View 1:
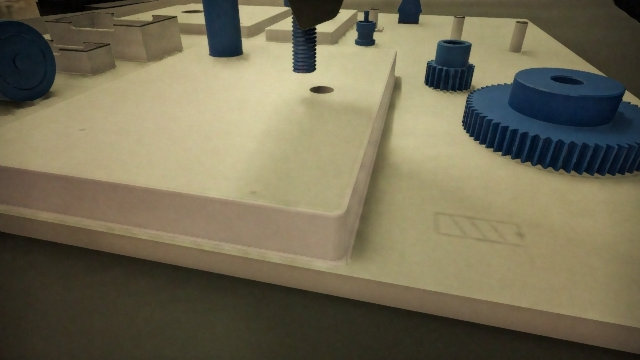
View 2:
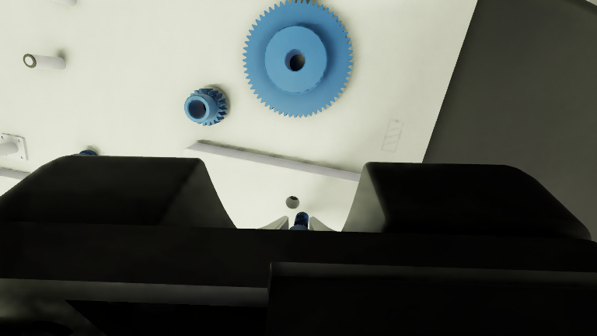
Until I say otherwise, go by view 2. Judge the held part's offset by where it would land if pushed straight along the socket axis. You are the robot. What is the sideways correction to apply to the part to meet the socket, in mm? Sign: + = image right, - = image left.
-8 mm
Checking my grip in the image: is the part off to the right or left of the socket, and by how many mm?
Right, 8 mm
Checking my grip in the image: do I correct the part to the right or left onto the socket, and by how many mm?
Left, 8 mm
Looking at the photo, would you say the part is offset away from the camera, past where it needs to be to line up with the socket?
Yes
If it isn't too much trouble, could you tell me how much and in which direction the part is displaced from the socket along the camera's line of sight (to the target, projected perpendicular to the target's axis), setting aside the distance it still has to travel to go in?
4 mm away from the camera
